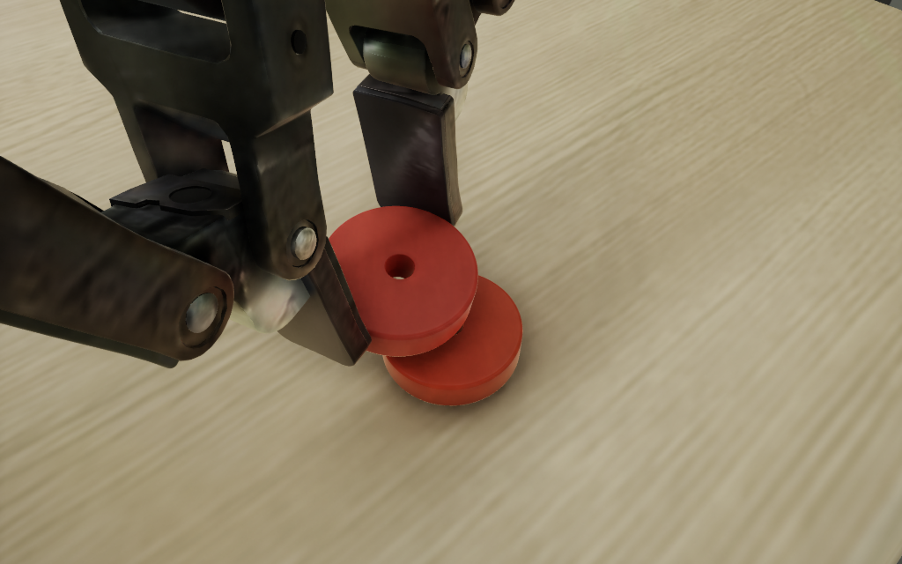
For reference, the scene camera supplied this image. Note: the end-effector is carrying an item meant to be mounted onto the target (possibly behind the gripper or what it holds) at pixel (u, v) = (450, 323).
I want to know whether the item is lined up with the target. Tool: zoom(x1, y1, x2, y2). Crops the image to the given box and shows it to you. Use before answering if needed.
zoom(200, 80, 630, 510)
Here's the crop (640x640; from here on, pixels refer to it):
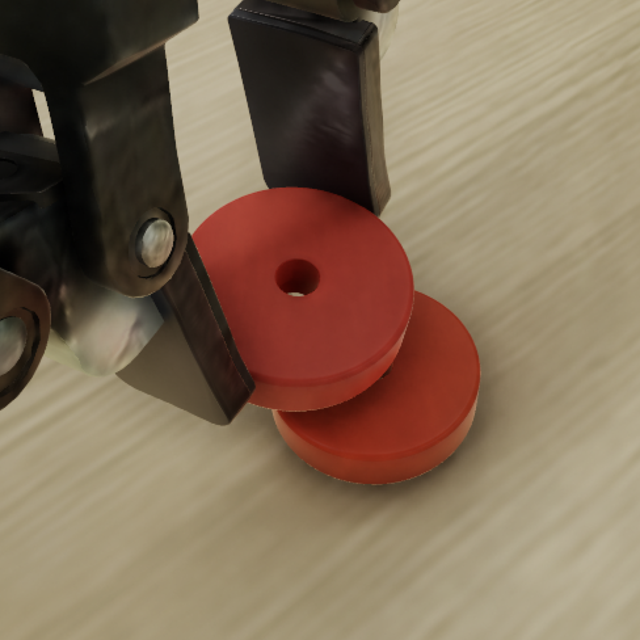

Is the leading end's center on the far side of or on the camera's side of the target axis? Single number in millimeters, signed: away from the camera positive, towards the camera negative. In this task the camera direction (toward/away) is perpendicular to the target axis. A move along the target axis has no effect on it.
4

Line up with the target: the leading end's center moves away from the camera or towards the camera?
Towards

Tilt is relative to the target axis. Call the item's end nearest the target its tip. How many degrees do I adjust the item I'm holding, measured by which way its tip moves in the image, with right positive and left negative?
7°

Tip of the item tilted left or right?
Left

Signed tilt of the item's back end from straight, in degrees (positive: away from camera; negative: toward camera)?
-7°

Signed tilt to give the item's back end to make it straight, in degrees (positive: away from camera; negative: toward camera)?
+7°

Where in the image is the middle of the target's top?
(373, 362)

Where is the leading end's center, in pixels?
(294, 310)

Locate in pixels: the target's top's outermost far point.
(364, 279)

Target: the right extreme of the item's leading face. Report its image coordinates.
(405, 310)

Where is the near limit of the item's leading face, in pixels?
(296, 414)

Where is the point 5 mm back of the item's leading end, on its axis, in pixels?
(296, 294)

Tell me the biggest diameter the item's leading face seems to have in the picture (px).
226 px

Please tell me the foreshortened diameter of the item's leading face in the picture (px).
191 px

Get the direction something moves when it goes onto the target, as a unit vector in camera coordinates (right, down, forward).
[0.01, 0.62, 0.78]

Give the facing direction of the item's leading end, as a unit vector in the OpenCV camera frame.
[-0.13, 0.53, 0.84]

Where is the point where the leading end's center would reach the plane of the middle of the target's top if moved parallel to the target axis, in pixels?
(299, 347)

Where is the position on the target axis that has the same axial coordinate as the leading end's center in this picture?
(373, 325)
